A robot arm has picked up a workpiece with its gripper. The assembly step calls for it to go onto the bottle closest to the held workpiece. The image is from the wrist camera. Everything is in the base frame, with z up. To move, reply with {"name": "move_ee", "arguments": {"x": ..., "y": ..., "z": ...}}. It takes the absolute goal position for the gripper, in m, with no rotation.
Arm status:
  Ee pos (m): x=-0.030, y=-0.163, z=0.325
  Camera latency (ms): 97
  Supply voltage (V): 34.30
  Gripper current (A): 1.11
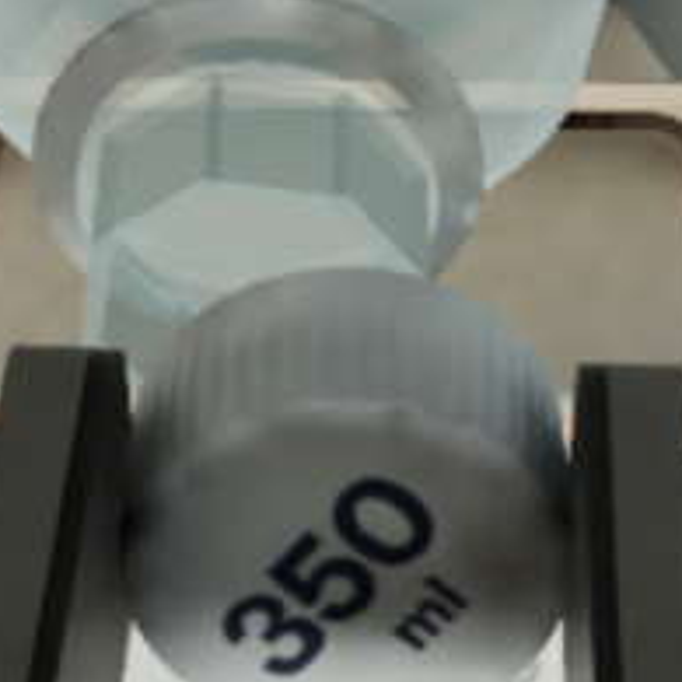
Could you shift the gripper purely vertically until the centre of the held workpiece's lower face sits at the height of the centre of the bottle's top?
{"name": "move_ee", "arguments": {"x": -0.030, "y": -0.163, "z": 0.320}}
